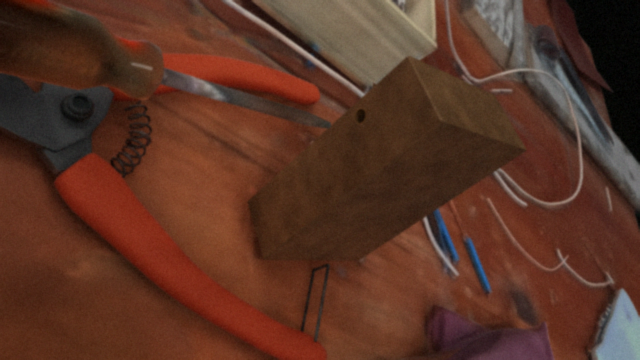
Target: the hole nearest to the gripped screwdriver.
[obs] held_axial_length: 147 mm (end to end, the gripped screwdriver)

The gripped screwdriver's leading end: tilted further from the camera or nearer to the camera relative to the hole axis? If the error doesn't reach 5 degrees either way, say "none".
none
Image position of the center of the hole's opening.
x=360, y=115
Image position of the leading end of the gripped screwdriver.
x=328, y=125
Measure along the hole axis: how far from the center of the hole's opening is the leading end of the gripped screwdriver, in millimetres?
14.8 mm
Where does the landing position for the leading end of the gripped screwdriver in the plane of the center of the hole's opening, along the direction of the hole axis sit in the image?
x=356, y=132
